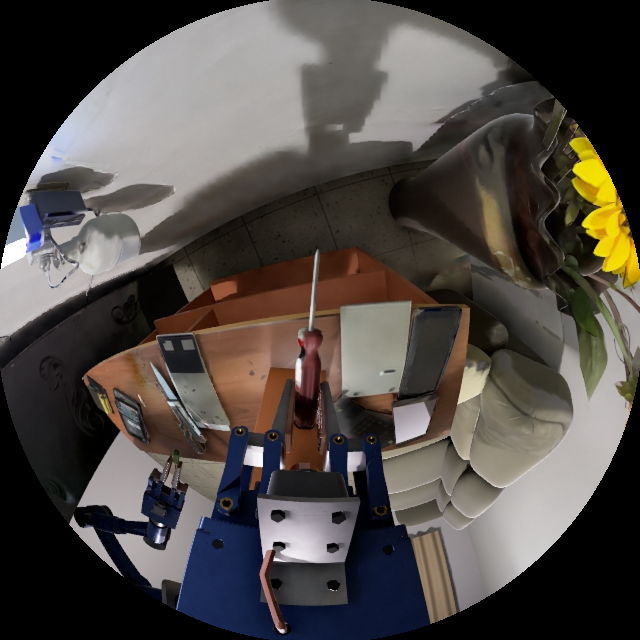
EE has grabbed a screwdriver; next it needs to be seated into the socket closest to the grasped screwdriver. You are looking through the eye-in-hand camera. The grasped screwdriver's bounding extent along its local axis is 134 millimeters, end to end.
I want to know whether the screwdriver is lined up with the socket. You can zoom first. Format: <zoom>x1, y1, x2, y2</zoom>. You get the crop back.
<zoom>250, 350, 380, 480</zoom>
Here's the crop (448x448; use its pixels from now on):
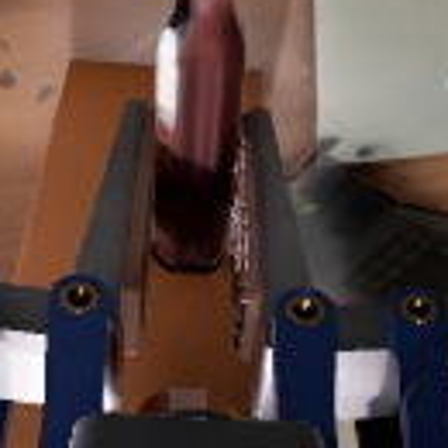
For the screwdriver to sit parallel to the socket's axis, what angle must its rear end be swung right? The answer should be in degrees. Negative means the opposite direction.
-1
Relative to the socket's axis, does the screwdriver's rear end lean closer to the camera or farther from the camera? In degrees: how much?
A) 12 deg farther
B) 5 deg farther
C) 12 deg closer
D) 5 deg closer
B
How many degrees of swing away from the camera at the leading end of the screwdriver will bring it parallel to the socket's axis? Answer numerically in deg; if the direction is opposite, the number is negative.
5
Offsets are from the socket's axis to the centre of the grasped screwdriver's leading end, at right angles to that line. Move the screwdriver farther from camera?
Yes
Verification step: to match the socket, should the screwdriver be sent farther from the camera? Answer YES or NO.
YES
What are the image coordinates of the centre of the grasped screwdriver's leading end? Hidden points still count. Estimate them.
[190, 241]
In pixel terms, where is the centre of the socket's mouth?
[192, 240]
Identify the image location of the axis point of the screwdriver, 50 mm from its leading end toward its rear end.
[201, 75]
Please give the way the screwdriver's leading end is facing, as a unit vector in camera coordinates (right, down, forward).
[-0.08, 0.93, 0.35]
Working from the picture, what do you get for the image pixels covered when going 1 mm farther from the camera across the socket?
3.0
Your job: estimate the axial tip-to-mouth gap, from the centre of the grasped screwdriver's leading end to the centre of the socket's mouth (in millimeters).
4.6 mm
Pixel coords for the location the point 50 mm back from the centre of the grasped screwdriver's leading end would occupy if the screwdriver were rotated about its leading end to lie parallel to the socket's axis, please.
[198, 87]
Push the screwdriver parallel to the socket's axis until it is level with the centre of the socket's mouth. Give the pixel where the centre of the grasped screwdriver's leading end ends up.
[190, 252]
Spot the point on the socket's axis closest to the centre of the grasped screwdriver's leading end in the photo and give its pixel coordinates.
[192, 228]
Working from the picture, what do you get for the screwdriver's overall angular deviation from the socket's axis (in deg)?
5 deg
